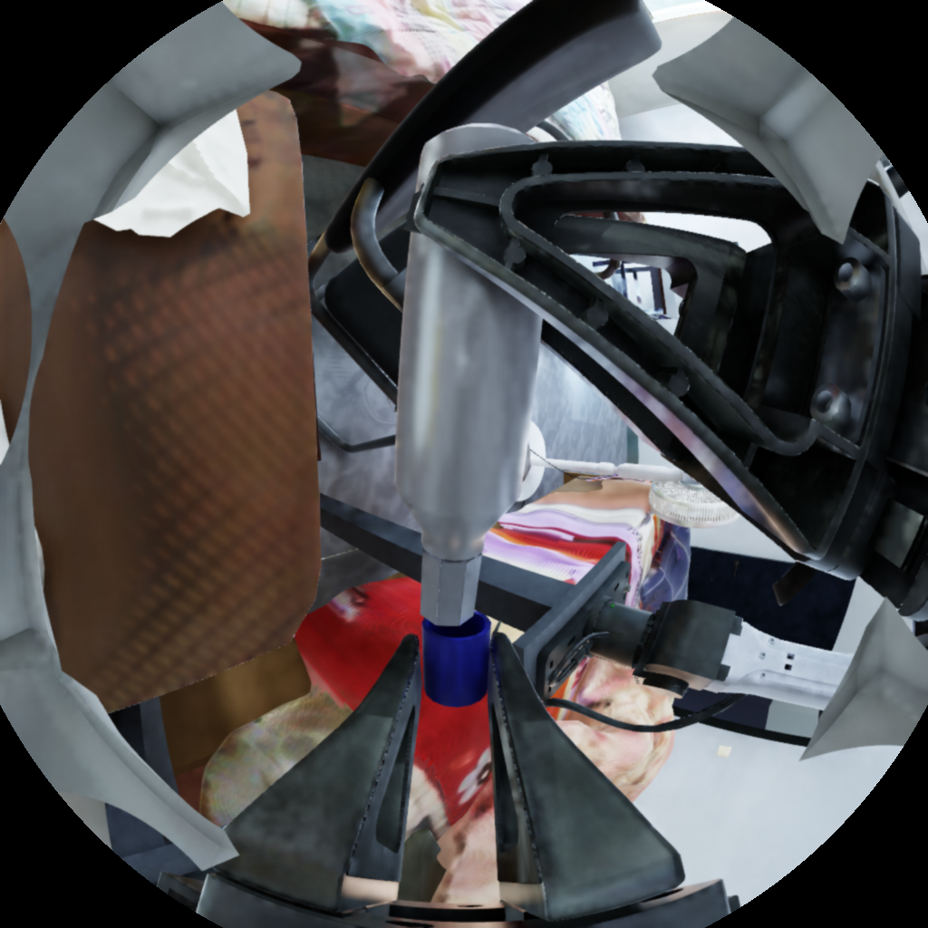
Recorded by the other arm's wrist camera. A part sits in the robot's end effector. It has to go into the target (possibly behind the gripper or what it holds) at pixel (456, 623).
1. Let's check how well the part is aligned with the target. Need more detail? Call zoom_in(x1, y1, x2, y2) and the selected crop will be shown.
zoom_in(340, 410, 610, 680)
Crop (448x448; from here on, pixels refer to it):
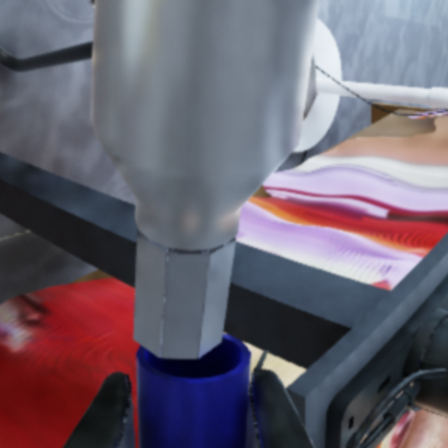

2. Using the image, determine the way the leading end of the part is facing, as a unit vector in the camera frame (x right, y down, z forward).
[-0.09, 0.95, 0.31]

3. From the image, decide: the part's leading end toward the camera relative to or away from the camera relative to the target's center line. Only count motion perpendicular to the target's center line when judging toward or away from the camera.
toward

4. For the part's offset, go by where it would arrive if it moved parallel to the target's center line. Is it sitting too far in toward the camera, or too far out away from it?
Too far in toward the camera

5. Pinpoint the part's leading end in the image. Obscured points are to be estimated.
(176, 329)

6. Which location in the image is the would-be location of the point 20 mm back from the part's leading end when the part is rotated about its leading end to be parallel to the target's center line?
(177, 200)

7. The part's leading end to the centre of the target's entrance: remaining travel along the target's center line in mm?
5.8 mm

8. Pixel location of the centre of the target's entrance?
(194, 354)

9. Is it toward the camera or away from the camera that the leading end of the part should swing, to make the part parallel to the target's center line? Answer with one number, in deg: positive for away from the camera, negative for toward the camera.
-15

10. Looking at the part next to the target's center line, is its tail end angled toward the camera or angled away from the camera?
toward

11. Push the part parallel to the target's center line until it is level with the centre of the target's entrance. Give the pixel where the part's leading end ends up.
(176, 362)
